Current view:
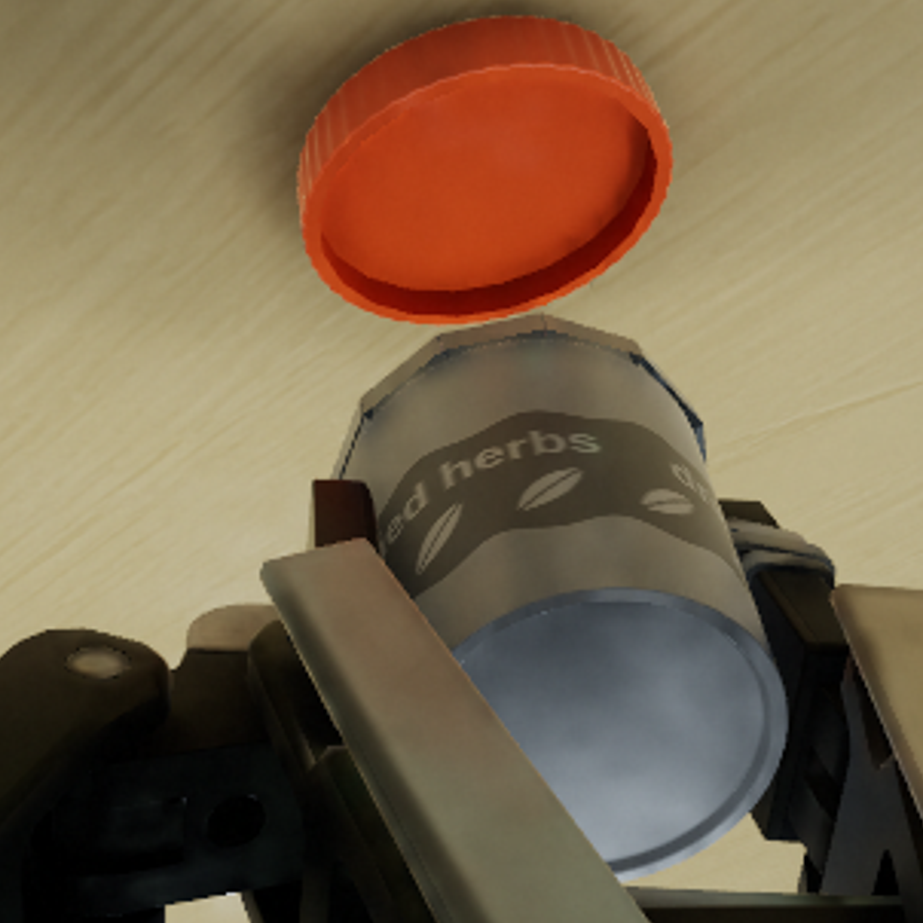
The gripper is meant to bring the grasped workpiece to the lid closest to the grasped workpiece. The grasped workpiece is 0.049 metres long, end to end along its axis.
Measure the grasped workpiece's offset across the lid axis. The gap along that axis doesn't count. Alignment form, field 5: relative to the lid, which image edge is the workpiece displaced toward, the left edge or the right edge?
Left edge

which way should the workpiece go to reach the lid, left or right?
right

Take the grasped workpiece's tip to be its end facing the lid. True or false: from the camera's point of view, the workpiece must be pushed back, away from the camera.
True

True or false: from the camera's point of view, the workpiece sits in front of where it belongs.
True

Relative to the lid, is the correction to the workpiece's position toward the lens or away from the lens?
Away from the lens

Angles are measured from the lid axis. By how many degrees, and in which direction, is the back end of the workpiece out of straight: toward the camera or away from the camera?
29°, toward the camera

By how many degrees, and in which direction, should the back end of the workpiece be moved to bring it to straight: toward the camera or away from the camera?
29°, away from the camera
